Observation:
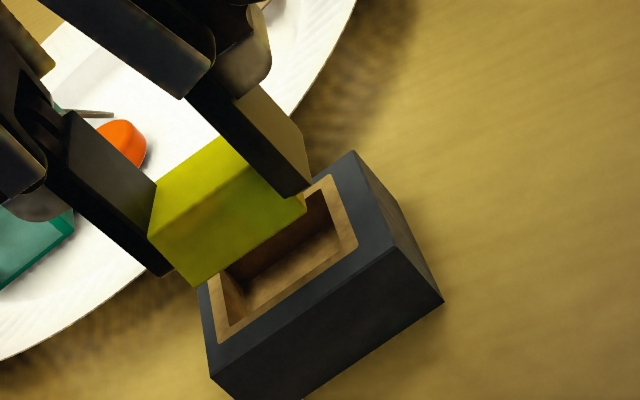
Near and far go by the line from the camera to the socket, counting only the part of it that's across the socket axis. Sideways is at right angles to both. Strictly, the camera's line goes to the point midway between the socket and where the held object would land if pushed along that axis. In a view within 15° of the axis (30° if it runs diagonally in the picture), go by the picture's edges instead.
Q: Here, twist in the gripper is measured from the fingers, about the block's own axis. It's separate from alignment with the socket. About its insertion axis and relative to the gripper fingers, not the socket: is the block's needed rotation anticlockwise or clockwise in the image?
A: clockwise
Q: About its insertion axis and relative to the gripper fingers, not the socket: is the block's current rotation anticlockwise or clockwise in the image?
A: anticlockwise
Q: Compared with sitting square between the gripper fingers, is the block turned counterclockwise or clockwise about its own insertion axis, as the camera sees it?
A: Counterclockwise
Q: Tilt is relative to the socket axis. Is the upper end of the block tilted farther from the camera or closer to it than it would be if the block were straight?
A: farther
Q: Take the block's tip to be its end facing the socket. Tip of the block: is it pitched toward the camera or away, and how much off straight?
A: Toward, 5°
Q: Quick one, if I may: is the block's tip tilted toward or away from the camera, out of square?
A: Toward
